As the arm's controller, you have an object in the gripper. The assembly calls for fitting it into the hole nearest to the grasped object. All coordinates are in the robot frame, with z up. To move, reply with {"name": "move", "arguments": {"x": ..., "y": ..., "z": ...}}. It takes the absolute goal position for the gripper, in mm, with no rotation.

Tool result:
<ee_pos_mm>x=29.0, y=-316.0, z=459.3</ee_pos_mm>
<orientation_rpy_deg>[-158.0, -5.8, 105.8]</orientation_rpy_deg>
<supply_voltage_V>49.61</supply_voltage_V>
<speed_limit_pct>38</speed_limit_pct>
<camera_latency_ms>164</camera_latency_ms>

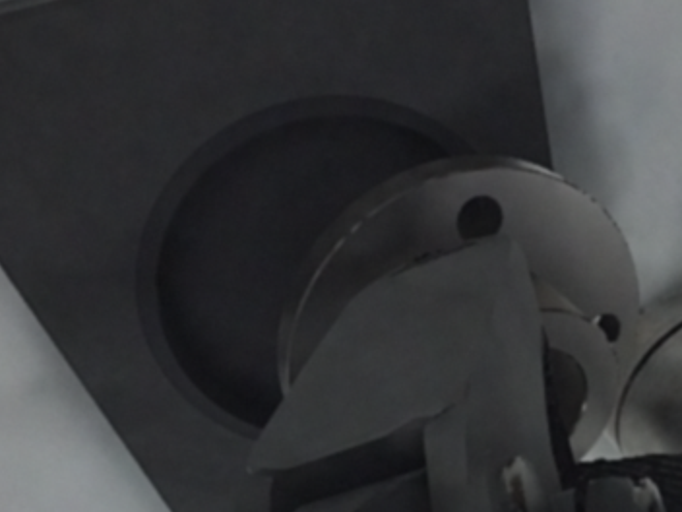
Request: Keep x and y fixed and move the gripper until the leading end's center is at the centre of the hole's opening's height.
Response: {"name": "move", "arguments": {"x": 29.0, "y": -316.0, "z": 432.5}}
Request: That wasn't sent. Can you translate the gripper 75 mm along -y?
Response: {"name": "move", "arguments": {"x": 29.0, "y": -391.0, "z": 459.3}}
